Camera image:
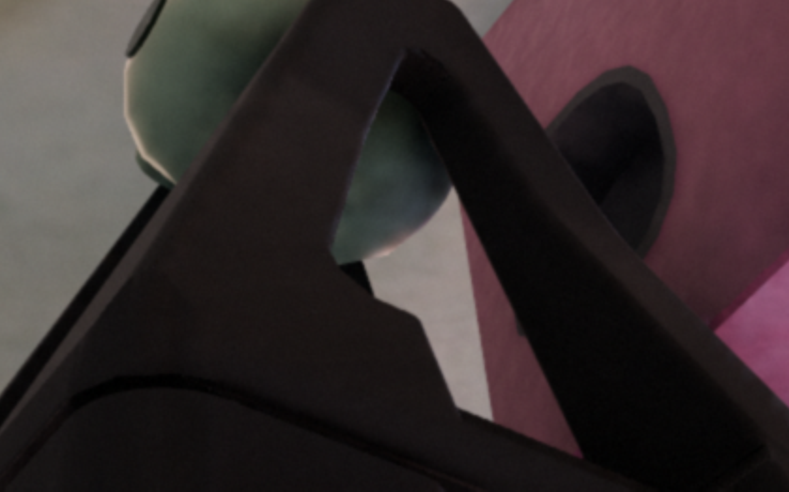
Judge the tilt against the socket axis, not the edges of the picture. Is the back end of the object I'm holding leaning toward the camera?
No.
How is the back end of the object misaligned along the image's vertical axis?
Tilted up
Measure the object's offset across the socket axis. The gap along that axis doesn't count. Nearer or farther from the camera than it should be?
nearer
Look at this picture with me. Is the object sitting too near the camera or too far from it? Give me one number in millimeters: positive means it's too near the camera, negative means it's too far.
+6.3 mm
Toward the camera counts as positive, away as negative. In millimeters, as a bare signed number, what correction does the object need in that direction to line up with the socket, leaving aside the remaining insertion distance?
-6.3
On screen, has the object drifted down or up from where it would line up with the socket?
Down
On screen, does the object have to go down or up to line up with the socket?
Up
